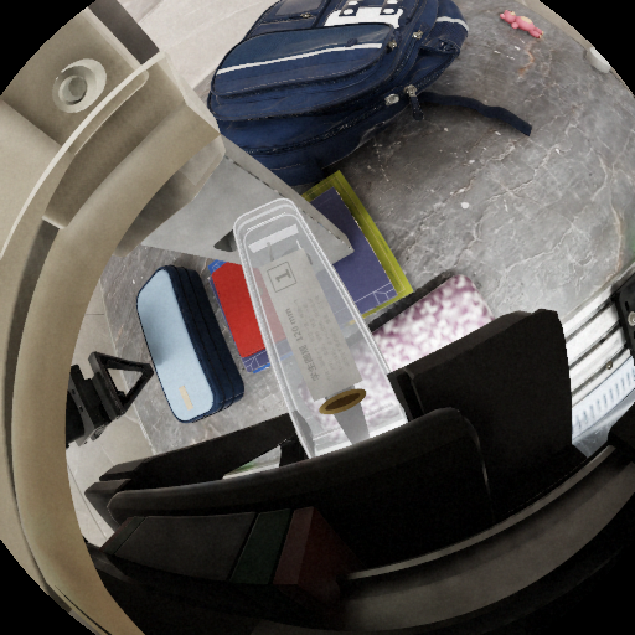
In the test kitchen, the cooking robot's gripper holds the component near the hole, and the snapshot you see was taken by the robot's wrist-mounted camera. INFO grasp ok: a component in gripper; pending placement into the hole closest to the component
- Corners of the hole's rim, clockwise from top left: (210, 247), (258, 209), (277, 219), (232, 253)
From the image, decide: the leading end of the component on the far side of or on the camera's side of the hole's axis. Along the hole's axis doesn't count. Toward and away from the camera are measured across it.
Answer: Camera's side
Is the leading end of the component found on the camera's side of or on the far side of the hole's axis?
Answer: Camera's side
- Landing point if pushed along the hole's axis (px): (261, 211)
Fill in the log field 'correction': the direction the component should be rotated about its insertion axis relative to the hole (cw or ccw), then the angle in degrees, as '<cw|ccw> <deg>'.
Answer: ccw 20.6
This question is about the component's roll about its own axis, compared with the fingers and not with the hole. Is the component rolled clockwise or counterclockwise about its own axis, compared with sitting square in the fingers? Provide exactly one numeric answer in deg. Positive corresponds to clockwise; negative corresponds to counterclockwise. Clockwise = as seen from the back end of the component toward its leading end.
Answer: 10.4
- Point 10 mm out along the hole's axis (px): (250, 248)
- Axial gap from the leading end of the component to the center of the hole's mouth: 0.001 m
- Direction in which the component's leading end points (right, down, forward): [-0.40, -0.90, 0.18]
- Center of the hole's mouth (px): (244, 233)
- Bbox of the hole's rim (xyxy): [210, 209, 277, 253]
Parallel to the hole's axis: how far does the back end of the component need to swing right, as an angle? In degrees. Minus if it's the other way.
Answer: 1.2
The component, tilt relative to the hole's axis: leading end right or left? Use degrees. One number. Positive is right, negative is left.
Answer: 1.2
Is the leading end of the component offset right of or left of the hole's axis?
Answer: Right
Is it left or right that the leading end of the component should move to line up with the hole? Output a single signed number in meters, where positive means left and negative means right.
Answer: 0.012
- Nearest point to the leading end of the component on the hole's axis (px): (244, 235)
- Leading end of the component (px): (262, 213)
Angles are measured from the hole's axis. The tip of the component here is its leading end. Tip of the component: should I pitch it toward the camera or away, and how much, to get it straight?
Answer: Toward, 2.6°
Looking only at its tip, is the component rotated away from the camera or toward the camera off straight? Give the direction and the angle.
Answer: Away from the camera, 2.6°
